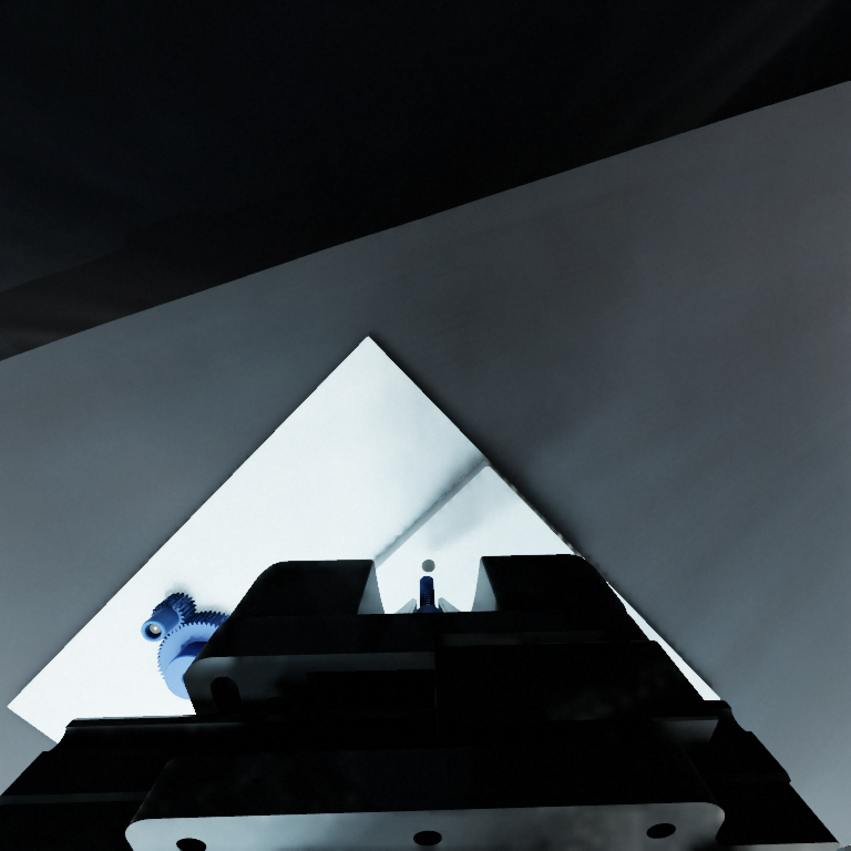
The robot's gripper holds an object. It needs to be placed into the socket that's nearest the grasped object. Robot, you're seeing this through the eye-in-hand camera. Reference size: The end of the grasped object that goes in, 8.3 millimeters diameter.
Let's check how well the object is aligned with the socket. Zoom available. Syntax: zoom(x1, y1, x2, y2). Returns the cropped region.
zoom(360, 500, 480, 620)
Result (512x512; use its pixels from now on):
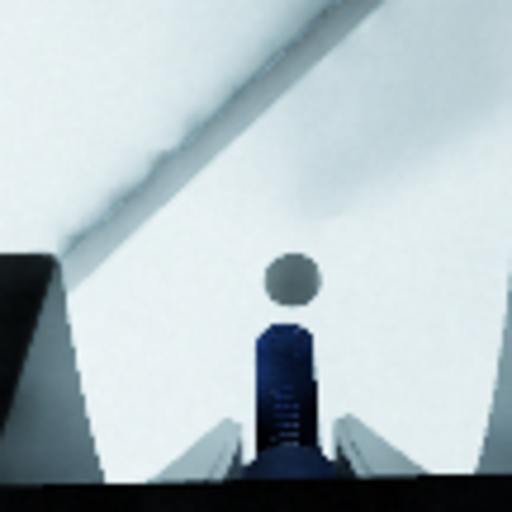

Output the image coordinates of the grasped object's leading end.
(284, 343)

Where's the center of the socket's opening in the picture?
(292, 280)

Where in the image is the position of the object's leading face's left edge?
(253, 344)

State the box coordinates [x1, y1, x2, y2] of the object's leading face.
[254, 319, 314, 367]

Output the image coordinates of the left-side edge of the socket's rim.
(263, 282)

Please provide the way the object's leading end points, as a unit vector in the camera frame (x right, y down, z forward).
[-0.02, -0.28, 0.96]

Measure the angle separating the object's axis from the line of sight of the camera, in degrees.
46

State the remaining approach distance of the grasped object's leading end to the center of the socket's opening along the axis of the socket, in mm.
18.8 mm

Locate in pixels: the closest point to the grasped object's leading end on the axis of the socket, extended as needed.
(296, 367)

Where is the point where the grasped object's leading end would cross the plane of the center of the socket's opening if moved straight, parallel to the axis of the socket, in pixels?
(281, 259)

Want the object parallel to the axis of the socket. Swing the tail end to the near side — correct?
yes

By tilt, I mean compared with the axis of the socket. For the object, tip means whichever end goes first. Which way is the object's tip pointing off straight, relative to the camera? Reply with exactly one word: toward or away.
toward

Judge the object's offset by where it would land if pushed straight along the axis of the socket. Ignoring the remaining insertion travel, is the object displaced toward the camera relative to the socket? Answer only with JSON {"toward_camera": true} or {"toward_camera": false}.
{"toward_camera": true}

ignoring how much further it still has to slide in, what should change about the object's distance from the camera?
make it farther
